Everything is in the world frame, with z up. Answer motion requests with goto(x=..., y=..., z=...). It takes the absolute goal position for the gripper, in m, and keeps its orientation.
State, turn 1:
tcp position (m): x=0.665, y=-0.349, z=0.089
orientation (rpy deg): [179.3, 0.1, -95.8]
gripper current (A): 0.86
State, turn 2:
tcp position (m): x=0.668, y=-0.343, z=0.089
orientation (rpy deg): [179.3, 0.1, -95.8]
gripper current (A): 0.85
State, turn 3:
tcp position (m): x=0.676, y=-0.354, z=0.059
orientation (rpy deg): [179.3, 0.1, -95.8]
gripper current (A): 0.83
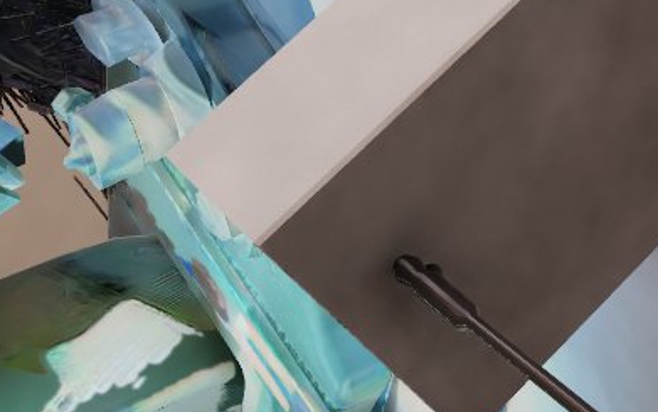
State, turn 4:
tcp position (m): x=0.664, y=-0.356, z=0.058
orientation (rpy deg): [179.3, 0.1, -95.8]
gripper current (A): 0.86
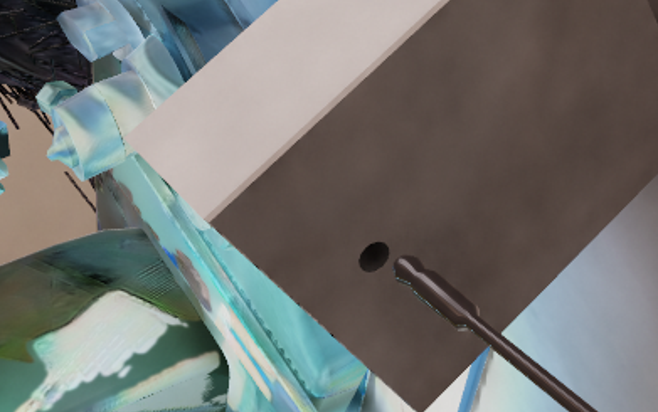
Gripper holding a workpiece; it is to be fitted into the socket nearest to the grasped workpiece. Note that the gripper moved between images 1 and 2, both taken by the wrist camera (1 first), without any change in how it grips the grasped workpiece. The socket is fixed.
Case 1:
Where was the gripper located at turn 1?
x=0.665, y=-0.349, z=0.089
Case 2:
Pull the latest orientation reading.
[179.3, 0.1, -95.8]
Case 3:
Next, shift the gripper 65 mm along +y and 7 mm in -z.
goto(x=0.664, y=-0.291, z=0.051)
